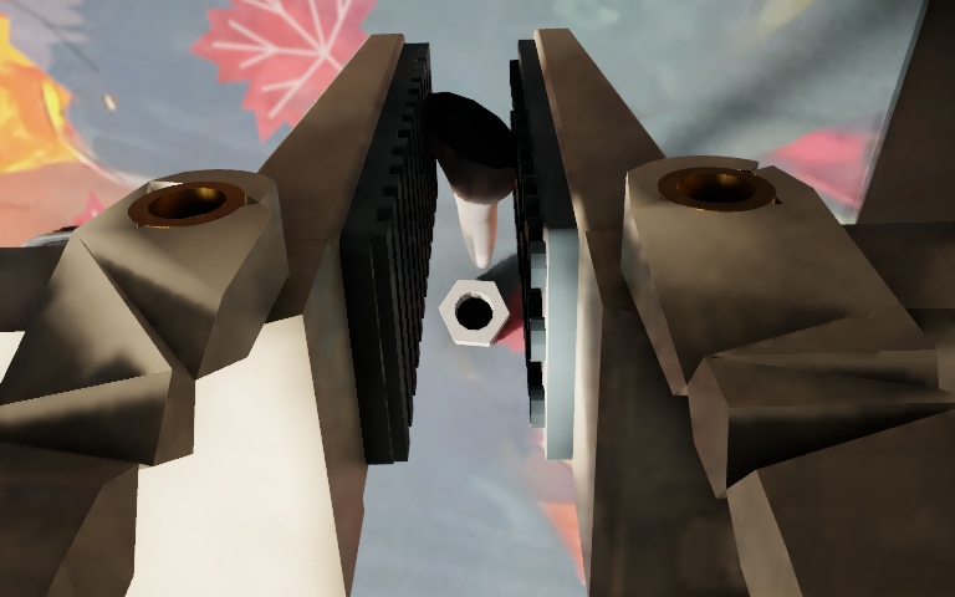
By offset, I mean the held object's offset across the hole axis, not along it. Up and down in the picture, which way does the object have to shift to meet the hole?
Down
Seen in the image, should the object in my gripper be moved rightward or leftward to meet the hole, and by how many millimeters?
Leftward, 1.9 mm
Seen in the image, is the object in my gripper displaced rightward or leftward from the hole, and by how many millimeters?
Rightward, 1.9 mm
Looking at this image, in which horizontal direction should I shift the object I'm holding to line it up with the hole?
To the left.
